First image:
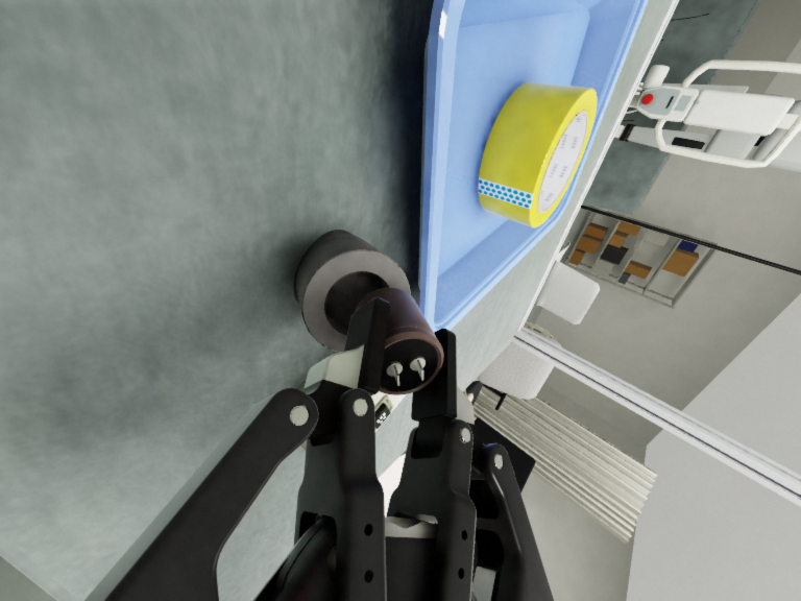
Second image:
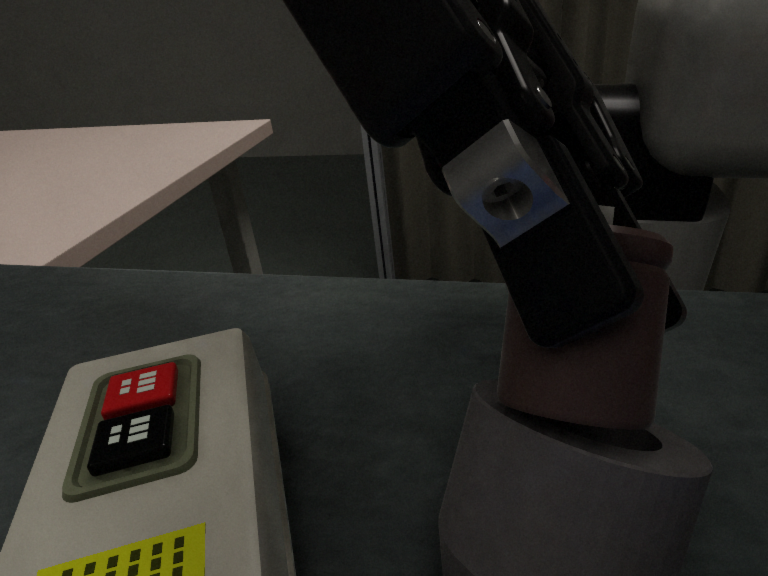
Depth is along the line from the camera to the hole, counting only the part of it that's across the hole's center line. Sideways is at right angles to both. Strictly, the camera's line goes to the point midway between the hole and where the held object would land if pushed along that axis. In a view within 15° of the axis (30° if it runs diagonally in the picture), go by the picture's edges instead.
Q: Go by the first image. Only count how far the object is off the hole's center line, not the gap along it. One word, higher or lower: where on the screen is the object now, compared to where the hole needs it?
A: lower
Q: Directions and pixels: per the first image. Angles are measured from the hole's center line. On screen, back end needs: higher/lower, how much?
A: Higher, 7.7°
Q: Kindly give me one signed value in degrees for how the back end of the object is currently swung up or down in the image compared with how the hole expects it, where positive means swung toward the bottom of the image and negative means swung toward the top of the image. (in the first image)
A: +7.7°
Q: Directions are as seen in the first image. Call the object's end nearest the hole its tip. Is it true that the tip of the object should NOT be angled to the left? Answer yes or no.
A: no
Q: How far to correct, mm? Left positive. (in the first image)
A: 12.2 mm
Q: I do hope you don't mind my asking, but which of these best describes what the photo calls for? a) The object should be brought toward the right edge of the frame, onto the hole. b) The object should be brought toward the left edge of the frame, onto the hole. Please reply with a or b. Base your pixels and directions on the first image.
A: b
